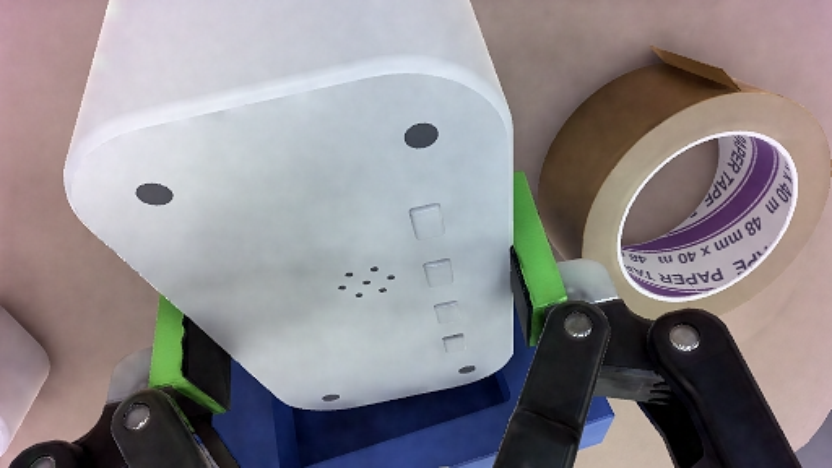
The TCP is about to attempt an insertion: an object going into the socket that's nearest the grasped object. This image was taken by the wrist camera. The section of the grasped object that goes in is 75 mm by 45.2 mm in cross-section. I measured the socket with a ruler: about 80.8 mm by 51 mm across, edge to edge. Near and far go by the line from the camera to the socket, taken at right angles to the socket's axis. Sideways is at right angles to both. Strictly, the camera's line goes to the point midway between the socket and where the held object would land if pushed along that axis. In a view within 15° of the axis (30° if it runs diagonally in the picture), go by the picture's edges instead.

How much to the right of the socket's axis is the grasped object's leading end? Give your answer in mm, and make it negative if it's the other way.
9.8
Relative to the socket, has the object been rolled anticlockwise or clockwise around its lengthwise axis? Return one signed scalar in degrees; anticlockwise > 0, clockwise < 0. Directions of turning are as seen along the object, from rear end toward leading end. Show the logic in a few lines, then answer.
Across its leading end, its midline runs from (331, 351) to (463, 323)
Matched to the socket, that would run from (332, 358) to (461, 316)
So it's rolled about 7° clockwise
=> -7
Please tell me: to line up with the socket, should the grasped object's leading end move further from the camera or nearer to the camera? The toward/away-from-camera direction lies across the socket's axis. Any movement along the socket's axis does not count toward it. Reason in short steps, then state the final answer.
Leading end at (397, 337), socket at (380, 367)
Gap along the axis ≈ 4.2 mm
Pushed straight in, it lands at (399, 342)
Its miss has a component of 14.8 px further from the camera
Scale that way ≈ 2.54 px/mm
Offset = 14.8 / 2.54 = 5.8 mm
=> nearer
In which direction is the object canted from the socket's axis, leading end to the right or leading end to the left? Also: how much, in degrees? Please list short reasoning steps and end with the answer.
Leading end at (397, 337)
50 mm back along its center line: (367, 268)
If it were straight, that would be at (368, 265)
The difference has a component of 2.3 px to the left
At about 3.5 px/mm, that's 2.3 / 3.5 = 0.7 mm
Its rear end leans asin(0.7 / 50) = 1° that way, so its leading end points to the right
=> right, 1°
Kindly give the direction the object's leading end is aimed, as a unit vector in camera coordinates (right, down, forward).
[0.14, 0.55, 0.82]
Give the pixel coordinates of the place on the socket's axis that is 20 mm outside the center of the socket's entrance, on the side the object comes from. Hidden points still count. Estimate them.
(369, 344)
